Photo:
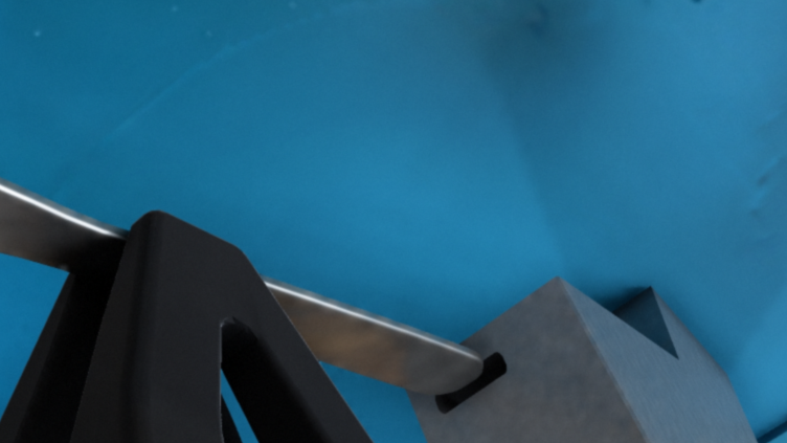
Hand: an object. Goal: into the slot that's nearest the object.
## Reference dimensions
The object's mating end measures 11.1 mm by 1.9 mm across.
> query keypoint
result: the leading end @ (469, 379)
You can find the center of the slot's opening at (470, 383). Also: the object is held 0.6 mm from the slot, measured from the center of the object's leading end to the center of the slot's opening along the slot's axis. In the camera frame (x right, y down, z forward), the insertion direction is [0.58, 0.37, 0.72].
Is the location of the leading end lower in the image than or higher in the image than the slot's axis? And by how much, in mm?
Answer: Higher, 0.4 mm
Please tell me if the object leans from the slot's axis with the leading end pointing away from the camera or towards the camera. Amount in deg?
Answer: Towards, 1°
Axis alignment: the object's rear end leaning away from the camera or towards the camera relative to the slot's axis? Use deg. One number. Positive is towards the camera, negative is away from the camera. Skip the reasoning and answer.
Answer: -1
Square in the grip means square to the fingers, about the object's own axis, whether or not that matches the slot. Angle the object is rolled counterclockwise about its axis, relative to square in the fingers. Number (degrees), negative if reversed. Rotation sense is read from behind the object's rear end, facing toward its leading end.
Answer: 1
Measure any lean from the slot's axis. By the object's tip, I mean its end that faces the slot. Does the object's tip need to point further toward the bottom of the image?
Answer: Yes
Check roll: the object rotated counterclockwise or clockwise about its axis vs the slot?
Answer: Clockwise
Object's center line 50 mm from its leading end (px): (247, 303)
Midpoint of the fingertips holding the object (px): (156, 257)
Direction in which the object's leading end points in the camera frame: [0.62, 0.31, 0.72]
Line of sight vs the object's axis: 34°
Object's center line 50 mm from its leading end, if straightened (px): (262, 277)
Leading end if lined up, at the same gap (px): (468, 382)
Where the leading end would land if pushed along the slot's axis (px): (471, 380)
